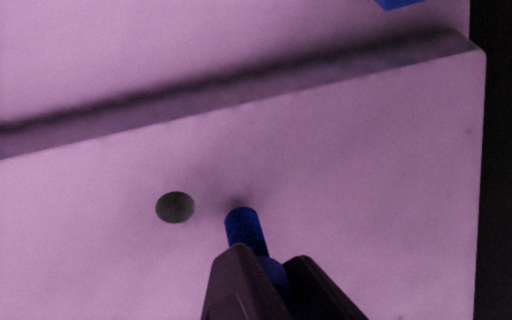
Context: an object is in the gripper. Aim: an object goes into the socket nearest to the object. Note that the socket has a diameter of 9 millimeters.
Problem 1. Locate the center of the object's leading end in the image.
(241, 219)
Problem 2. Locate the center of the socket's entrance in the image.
(175, 208)
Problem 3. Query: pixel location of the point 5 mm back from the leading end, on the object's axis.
(244, 233)
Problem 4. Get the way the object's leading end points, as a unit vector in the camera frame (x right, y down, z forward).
[-0.16, -0.53, 0.83]
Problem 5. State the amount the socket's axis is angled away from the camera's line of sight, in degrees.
37
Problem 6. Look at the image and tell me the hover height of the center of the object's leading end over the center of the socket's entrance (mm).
3.5
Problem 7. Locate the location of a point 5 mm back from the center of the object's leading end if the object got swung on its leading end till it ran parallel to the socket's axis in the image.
(244, 233)
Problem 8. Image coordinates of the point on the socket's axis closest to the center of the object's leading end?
(176, 217)
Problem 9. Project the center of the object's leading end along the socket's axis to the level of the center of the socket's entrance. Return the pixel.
(238, 210)
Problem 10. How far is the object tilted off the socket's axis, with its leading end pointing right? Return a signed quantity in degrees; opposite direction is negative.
0
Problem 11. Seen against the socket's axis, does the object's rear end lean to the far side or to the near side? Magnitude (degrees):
0°
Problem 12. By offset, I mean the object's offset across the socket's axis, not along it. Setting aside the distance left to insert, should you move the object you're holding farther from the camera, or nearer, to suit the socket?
Nearer
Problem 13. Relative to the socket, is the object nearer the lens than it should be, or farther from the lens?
Farther
